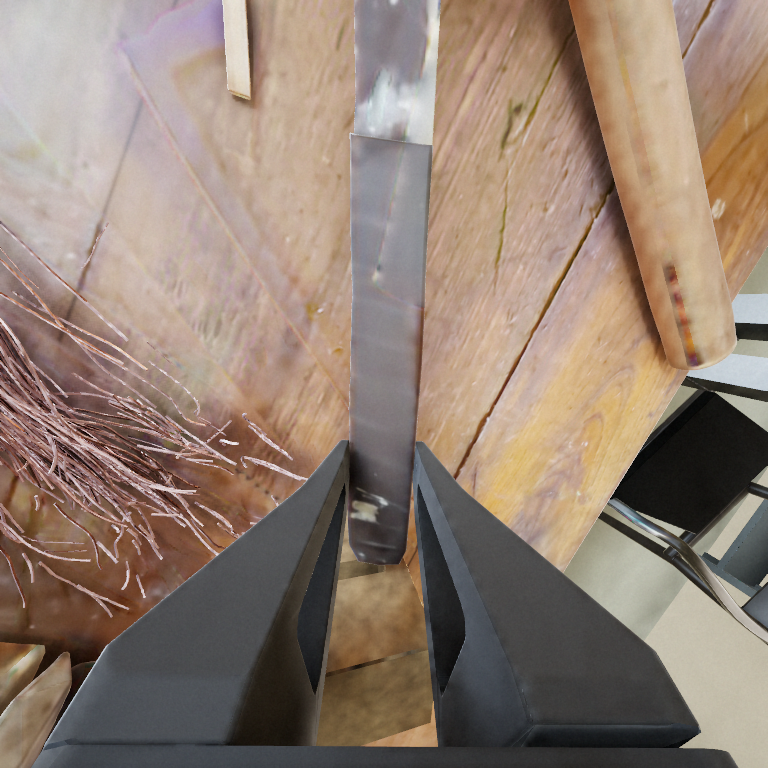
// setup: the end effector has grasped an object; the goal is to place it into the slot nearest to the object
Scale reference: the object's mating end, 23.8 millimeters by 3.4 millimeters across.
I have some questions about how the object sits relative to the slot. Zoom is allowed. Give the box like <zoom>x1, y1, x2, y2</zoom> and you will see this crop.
<zoom>250, 350, 570, 670</zoom>
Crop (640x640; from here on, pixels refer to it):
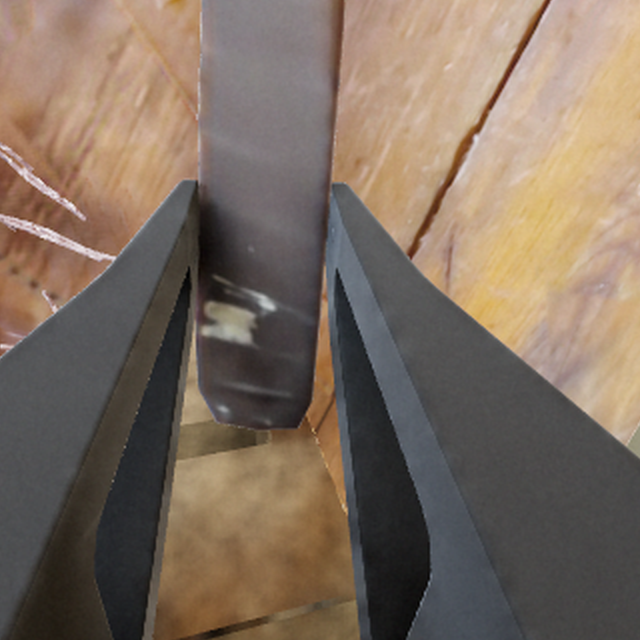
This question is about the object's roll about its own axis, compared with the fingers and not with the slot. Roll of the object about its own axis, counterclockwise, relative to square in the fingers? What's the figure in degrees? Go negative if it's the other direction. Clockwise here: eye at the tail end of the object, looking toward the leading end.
-10
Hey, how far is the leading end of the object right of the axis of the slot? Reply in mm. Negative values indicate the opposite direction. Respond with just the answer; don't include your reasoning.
10
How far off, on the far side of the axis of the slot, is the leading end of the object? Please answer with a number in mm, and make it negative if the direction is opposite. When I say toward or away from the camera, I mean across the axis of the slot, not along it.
0
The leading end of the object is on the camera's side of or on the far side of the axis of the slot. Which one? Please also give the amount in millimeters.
0 mm
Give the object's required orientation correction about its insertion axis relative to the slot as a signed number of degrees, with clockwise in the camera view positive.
-24°
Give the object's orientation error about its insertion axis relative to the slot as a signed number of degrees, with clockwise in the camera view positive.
24°
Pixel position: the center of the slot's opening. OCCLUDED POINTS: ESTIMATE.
(200, 438)
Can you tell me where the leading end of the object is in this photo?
(250, 425)
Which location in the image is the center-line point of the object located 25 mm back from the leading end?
(255, 316)
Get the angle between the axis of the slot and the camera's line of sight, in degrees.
44
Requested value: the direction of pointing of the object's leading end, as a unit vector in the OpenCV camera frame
[-0.04, 0.97, 0.25]
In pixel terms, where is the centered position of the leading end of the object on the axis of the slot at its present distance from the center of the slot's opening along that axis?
(200, 426)
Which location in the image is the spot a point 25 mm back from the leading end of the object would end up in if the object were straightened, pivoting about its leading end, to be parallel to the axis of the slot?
(255, 316)
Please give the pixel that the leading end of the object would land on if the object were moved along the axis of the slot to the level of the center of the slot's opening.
(250, 437)
